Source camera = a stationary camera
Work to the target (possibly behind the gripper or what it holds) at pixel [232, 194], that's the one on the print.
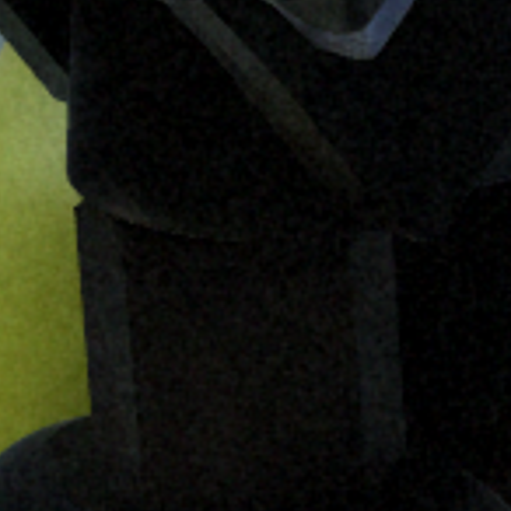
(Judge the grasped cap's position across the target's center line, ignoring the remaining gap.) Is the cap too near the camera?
Yes
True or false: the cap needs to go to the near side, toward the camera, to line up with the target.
False
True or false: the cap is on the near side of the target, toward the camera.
True
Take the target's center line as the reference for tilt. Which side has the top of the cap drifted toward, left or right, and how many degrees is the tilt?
Right, 6°
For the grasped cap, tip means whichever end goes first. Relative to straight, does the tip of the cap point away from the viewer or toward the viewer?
away
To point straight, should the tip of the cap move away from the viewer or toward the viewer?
toward
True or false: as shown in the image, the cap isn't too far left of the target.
True
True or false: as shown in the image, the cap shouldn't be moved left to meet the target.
False
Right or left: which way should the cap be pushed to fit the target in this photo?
It should be pushed to the left.
